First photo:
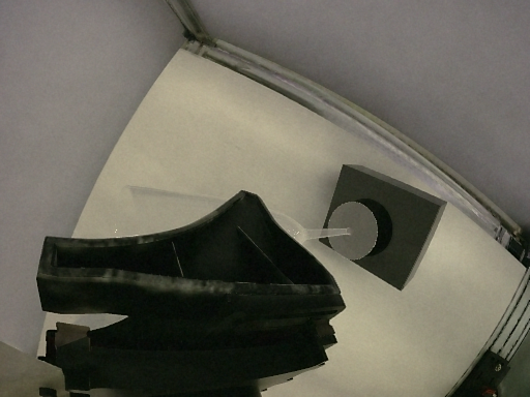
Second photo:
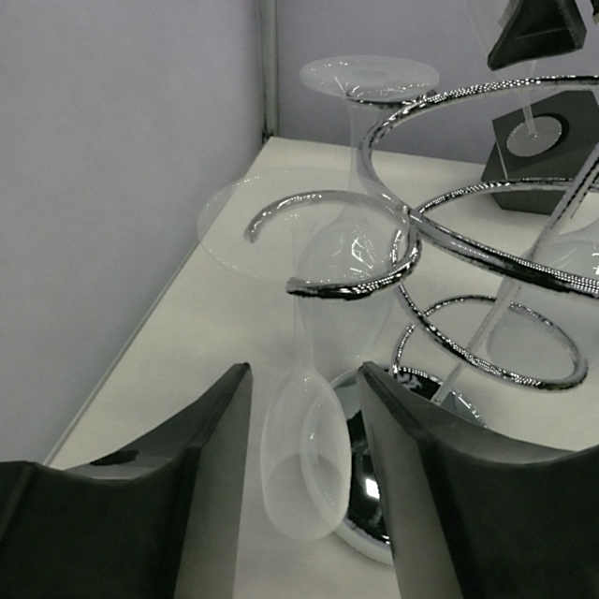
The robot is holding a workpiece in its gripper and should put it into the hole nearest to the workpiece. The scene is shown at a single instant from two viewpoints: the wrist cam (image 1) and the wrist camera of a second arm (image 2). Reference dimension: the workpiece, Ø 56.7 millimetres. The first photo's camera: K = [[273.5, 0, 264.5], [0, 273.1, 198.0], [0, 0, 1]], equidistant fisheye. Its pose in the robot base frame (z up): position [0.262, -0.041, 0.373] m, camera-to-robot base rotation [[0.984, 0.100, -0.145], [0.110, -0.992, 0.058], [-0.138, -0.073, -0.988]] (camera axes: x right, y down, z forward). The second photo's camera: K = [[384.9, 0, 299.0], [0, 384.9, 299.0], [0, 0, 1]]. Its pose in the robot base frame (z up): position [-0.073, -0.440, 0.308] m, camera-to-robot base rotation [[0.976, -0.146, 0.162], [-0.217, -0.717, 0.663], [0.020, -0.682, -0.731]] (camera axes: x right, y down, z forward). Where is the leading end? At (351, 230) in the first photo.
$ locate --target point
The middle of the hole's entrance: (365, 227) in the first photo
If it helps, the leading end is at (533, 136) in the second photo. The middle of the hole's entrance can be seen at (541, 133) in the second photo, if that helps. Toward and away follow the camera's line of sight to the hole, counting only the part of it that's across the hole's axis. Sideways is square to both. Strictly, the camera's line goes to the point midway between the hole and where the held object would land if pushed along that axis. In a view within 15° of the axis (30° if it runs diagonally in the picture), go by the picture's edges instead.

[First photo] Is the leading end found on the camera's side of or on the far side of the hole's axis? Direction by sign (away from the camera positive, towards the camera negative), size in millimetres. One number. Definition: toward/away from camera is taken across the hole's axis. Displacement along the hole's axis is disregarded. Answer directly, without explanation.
11.6

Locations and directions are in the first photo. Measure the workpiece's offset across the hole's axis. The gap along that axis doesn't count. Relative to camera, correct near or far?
Near

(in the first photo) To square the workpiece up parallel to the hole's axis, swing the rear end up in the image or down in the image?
down

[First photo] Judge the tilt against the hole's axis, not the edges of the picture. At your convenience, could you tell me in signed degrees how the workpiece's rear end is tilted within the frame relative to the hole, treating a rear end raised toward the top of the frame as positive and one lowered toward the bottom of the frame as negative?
+7°
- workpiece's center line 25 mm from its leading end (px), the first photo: (338, 232)
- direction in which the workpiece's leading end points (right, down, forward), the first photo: [0.74, 0.05, 0.67]
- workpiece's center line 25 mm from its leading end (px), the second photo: (529, 122)
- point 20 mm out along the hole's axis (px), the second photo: (540, 122)
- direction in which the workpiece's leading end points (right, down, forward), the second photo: [0.60, 0.38, 0.71]
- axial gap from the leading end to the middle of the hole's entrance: 7.3 mm
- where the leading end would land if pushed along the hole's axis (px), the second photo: (533, 140)
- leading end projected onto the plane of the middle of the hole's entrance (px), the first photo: (355, 229)

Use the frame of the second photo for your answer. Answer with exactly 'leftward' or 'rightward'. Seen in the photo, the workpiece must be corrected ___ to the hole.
rightward

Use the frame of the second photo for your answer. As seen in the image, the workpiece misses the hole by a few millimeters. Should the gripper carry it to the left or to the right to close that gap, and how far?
To the right, 8.3 mm
